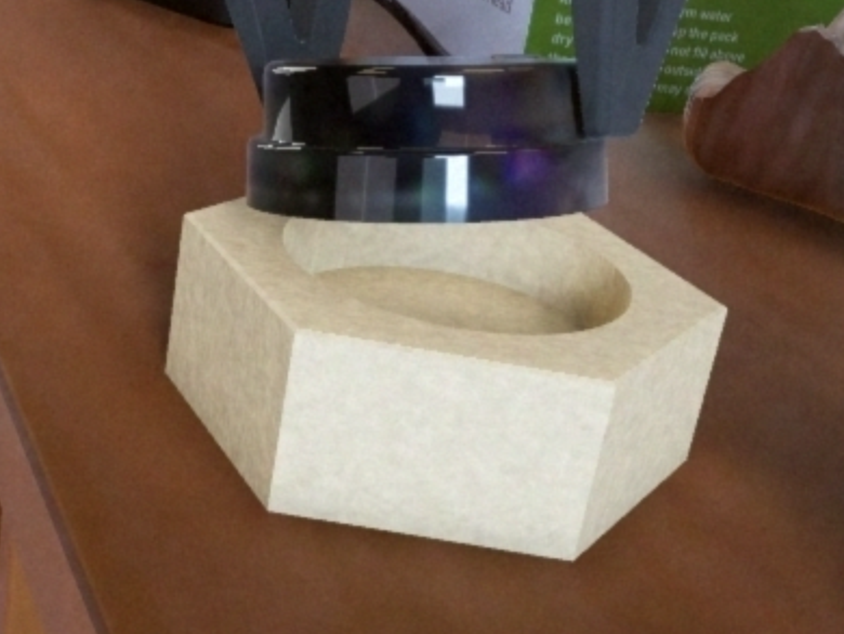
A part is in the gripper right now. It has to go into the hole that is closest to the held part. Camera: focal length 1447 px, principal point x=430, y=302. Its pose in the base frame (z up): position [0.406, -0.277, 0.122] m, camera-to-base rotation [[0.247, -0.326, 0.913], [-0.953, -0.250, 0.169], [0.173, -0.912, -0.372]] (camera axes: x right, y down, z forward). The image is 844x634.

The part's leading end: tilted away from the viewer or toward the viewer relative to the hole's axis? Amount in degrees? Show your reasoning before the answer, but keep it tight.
If it were straight, the part would be seen about 72° from end-on
It's seen about 83° from end-on
Its top leans 83 - 72 = 11° away from the viewer, so its leading end points toward the viewer
Final answer: toward, 11°

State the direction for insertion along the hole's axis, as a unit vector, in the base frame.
[0.00, 0.00, -1.00]

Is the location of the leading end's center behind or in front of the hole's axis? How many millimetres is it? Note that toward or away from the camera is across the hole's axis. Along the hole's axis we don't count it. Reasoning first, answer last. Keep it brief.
Leading end at x=427, y=199, hole at x=458, y=259
Gap along the axis ≈ 12.6 mm
Pushed straight in, it lands at x=414, y=266
Its miss has a component of 15.0 px toward the viewer
Scale that way ≈ 1.94 px/mm
Offset = 15.0 / 1.94 = 7.7 mm
Final answer: in front, 7.7 mm

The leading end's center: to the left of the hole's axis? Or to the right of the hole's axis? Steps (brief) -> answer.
Leading end at x=427, y=199, hole at x=458, y=259
Gap along the axis ≈ 12.6 mm
Pushed straight in, it lands at x=414, y=266
Its miss has a component of 41.6 px to the left
Scale that way ≈ 5.6 px/mm
Offset = 41.6 / 5.6 = 7.4 mm
Final answer: left

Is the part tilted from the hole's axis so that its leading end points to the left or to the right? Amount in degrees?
right, 11°

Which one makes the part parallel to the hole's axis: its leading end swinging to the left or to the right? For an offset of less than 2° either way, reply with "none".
left

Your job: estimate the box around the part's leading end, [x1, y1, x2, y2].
[245, 179, 608, 223]

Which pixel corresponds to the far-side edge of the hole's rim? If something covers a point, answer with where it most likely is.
x=466, y=205

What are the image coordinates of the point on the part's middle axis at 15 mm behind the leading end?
x=426, y=111

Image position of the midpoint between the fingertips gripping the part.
x=443, y=129

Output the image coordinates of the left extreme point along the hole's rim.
x=284, y=226

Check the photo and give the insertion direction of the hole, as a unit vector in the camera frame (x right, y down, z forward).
[-0.17, 0.91, 0.37]

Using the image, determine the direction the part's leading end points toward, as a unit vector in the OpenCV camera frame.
[0.00, 0.98, 0.19]

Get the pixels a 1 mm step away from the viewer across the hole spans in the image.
1.9

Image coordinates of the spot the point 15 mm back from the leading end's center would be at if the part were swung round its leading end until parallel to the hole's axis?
x=442, y=115

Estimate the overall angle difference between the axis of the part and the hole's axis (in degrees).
15°
